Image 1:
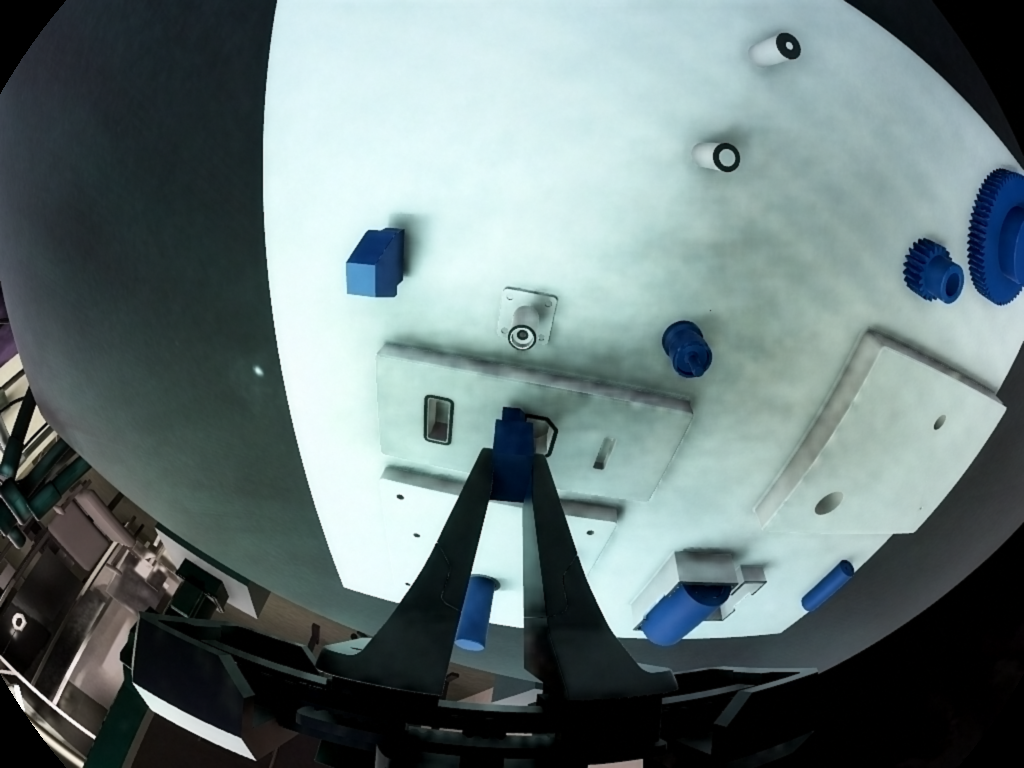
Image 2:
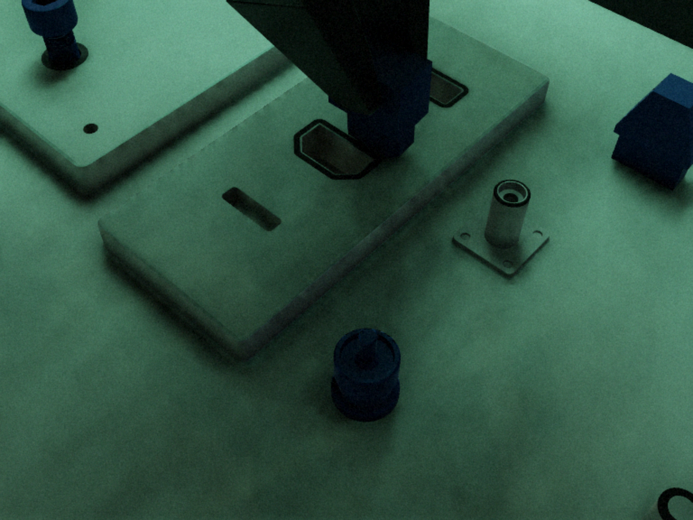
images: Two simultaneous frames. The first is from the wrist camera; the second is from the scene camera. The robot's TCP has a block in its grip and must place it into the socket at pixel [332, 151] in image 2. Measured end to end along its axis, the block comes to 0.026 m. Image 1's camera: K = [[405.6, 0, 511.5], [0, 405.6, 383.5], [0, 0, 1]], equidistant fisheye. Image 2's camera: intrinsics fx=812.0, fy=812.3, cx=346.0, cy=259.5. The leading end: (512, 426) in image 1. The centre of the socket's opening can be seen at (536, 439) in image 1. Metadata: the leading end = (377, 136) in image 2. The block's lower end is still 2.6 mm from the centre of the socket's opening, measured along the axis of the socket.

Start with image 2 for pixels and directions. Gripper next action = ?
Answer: Swing the block's rear end 5° further from the camera, pivoting on its leading end. Shift the block 11.2 mm to the left and 3.2 mm nearer to the camera. Then push it straight in.
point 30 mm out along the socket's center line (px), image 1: (529, 501)
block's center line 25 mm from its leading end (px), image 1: (510, 476)
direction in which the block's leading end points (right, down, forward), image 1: [0.02, -0.54, 0.84]
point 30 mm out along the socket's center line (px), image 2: (332, 53)
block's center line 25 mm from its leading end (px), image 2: (378, 60)
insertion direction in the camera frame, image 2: [-0.01, 0.62, 0.79]
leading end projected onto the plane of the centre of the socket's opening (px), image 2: (377, 143)
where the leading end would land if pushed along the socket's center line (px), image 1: (512, 422)
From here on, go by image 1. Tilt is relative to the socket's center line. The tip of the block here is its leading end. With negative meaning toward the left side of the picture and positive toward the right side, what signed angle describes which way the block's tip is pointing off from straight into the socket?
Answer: -5°
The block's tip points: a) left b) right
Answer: a
